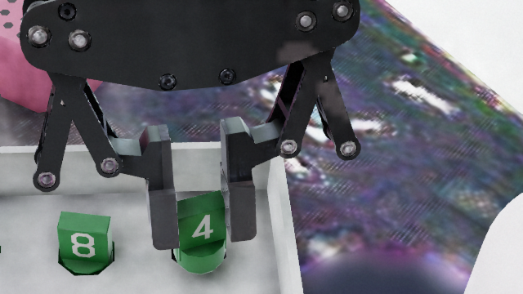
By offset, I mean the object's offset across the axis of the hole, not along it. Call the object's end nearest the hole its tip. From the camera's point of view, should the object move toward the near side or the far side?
Toward the far side.
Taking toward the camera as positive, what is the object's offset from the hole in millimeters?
5.2 mm
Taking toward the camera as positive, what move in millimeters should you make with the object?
-5.2 mm
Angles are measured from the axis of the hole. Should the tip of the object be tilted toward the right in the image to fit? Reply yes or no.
no
